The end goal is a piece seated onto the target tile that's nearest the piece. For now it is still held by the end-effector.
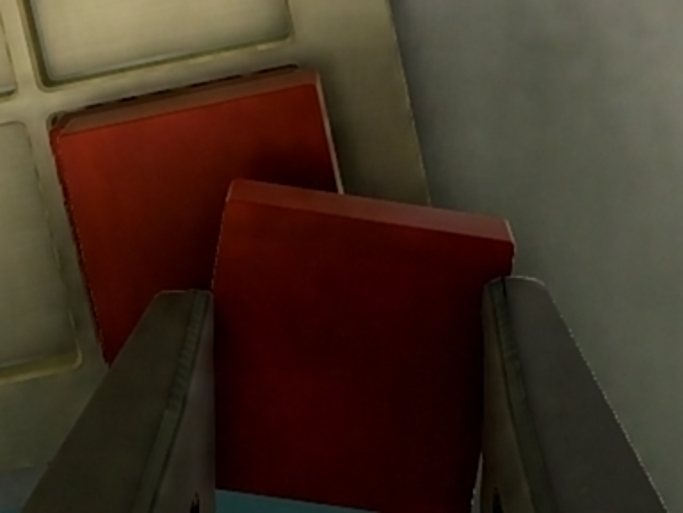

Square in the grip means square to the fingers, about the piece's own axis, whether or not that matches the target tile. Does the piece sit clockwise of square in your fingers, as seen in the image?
Yes
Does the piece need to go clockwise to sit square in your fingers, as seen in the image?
No
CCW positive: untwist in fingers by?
+9.0°
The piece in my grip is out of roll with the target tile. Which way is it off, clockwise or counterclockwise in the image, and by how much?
Clockwise, by 20.7°.
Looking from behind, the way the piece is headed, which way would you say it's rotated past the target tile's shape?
Clockwise.
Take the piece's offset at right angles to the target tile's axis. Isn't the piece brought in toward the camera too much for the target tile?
No
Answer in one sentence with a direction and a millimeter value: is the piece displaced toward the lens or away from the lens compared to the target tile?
It is displaced 4.5 mm away from the lens.
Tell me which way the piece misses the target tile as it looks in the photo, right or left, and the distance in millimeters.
Right, 13.6 millimeters
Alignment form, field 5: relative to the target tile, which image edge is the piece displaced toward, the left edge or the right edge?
Right edge
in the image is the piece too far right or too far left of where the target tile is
too far right
